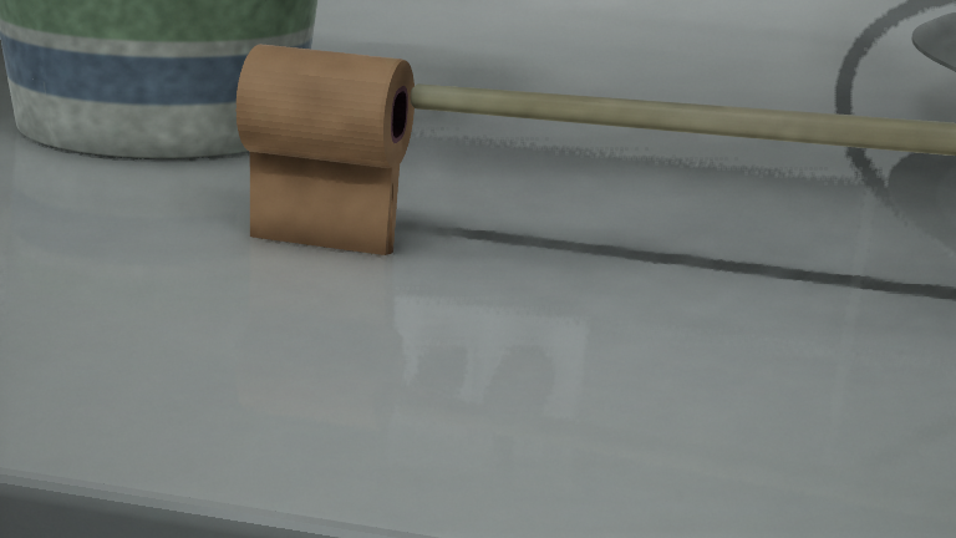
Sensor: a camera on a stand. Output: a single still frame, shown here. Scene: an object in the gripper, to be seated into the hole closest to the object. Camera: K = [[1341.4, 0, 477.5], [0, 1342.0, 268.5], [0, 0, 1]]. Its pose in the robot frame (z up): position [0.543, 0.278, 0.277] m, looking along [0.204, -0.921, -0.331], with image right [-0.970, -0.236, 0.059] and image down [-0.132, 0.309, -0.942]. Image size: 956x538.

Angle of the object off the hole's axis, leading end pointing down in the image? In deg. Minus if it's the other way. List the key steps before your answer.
Leading end at (412, 96)
50 mm back along its center line: (739, 122)
If it were straight, that would be at (738, 132)
The difference has a component of 10.0 px up in the image
At about 6.86 px/mm, that's 10.0 / 6.86 = 1.5 mm
Its rear end leans asin(1.5 / 50) = 2° that way, so its leading end points down in the image
Answer: +2

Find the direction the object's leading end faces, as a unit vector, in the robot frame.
[1.00, 0.00, -0.03]

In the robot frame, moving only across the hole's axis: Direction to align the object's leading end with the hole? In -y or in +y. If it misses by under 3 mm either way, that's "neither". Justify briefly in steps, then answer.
Move down in the image ≈ 3.1 mm, along [0.00, 0.23, -0.97]
Move away from the camera ≈ 1.5 mm, along [0.00, -0.97, -0.23]
y: 3.1 × 0.23 + 1.5 × -0.97 = -0.7 mm
Answer: neither

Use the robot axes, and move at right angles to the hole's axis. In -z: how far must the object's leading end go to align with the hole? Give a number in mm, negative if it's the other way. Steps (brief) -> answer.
Move down in the image ≈ 3.1 mm, along [0.00, 0.23, -0.97]
Move away from the camera ≈ 1.5 mm, along [0.00, -0.97, -0.23]
z: 3.1 × -0.97 + 1.5 × -0.23 = -3.4 mm
Answer: +3.4

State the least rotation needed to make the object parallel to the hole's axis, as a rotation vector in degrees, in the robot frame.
[0, -2, 0]

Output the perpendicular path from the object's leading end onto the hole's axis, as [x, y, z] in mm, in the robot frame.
[0.0, -0.8, -3.3]

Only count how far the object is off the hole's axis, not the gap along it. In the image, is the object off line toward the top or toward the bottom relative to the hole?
Toward the top

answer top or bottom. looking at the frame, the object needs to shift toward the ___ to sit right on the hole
bottom
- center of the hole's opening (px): (399, 114)
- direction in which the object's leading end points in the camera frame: [-0.97, -0.10, 0.21]
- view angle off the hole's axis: 74°
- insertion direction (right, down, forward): [-0.97, -0.13, 0.20]
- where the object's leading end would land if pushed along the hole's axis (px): (398, 94)
